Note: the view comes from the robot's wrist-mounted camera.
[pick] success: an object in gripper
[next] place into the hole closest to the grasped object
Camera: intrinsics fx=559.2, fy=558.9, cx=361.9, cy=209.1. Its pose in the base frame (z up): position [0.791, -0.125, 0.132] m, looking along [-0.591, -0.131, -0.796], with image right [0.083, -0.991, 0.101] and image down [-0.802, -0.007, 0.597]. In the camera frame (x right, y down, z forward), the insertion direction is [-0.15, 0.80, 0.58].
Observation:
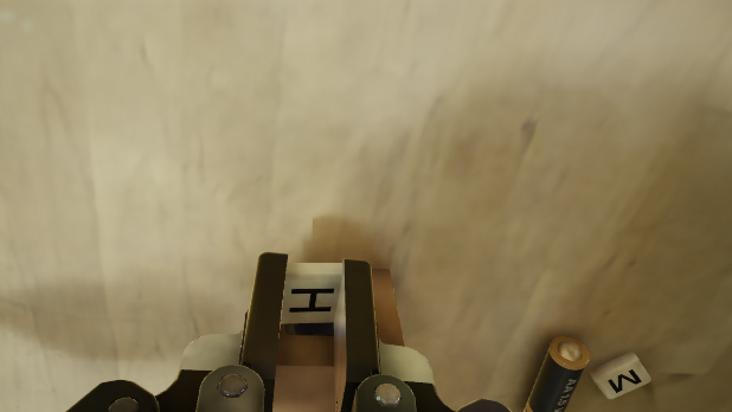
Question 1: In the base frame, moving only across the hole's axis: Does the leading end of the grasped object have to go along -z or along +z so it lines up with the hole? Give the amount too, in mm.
0 mm
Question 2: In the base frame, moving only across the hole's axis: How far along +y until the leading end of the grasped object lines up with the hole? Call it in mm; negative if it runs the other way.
-7
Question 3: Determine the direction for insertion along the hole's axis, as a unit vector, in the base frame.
[-1.00, 0.07, 0.00]
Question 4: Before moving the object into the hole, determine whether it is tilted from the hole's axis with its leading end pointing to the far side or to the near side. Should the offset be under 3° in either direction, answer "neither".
neither
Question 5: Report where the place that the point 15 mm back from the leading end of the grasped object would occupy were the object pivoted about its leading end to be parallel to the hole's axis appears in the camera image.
[312, 279]
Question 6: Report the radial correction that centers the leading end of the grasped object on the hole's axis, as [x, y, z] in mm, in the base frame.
[-0.5, -7.0, 0.3]
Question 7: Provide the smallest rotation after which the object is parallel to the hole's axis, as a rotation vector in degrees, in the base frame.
[0, 1, 0]
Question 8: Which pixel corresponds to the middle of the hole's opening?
[330, 325]
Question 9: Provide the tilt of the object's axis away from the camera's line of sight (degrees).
41.7°
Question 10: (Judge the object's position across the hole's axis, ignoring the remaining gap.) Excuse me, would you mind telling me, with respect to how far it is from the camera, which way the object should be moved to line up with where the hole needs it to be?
Farther from the camera
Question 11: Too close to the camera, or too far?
Too close.
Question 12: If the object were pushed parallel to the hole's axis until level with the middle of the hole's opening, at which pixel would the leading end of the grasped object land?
[305, 324]
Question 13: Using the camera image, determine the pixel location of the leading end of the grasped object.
[306, 318]
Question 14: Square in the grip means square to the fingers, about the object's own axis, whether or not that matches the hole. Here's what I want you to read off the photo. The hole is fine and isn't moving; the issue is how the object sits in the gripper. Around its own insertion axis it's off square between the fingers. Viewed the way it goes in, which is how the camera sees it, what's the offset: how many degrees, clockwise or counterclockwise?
7.7 degrees counterclockwise
